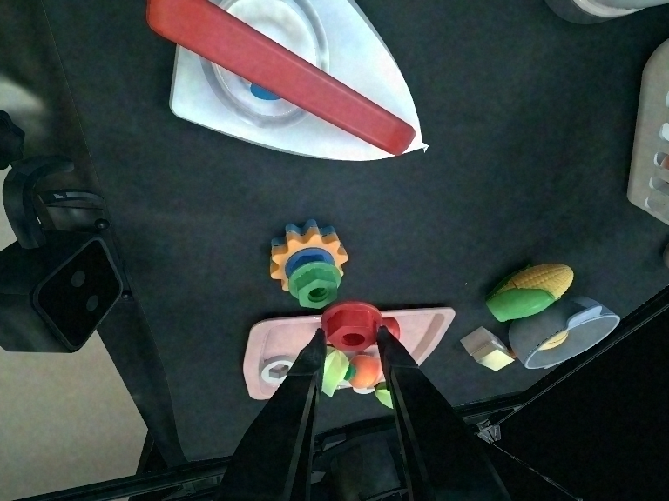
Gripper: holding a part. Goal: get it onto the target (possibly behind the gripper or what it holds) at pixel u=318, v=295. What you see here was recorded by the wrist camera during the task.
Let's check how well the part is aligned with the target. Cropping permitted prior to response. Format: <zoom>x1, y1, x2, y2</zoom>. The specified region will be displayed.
<zoom>240, 240, 400, 400</zoom>
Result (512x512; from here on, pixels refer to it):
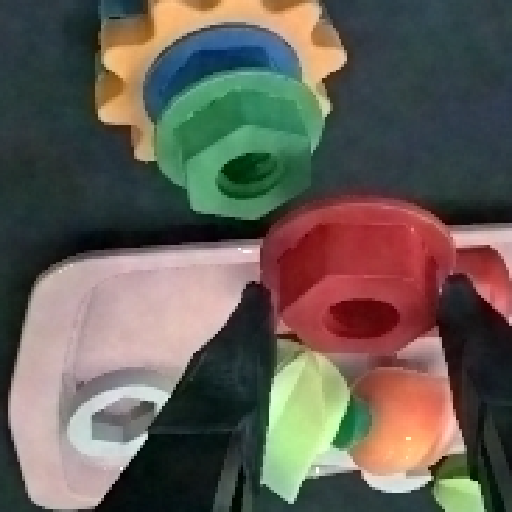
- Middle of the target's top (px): (249, 177)
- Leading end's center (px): (357, 254)
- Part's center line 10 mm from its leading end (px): (359, 305)
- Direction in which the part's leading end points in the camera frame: [0.00, -0.66, 0.75]
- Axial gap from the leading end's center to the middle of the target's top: 19.8 mm
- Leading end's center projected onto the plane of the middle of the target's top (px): (328, 171)
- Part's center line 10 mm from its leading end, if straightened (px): (374, 302)
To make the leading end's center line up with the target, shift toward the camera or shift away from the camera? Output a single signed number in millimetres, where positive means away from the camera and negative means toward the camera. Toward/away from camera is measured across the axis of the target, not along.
-5.4
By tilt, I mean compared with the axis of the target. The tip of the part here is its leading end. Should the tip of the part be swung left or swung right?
It should be swung left.
